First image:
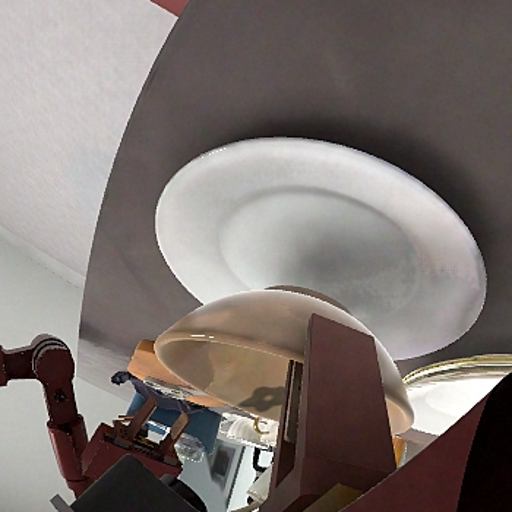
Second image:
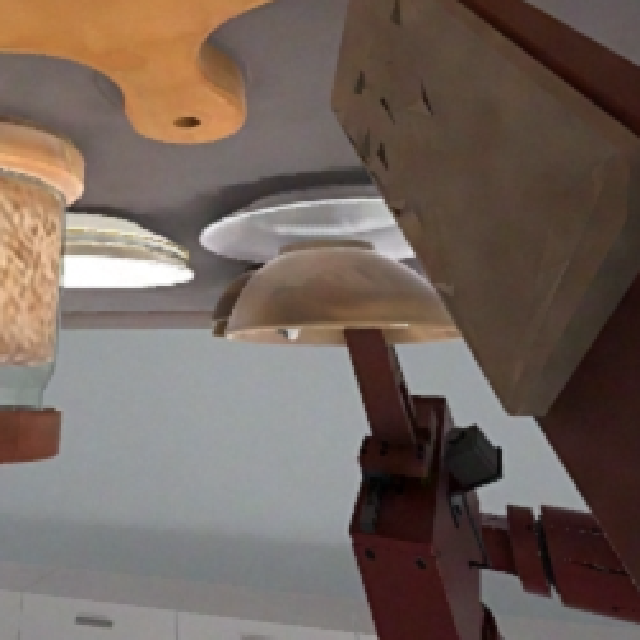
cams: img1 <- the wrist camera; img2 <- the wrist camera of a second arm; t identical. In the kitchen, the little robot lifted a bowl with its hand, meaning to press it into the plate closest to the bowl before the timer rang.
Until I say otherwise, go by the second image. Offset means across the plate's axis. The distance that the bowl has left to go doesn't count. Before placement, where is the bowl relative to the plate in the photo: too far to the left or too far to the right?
It's too far to the left.

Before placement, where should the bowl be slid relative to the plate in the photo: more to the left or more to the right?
It should be slid more to the right.

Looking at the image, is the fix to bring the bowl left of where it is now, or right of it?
The fix is to bring it right.

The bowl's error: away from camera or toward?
Toward the camera.

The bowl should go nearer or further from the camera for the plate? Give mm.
Further, 12.5 mm.

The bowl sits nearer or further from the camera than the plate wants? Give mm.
Nearer, 12.5 mm.
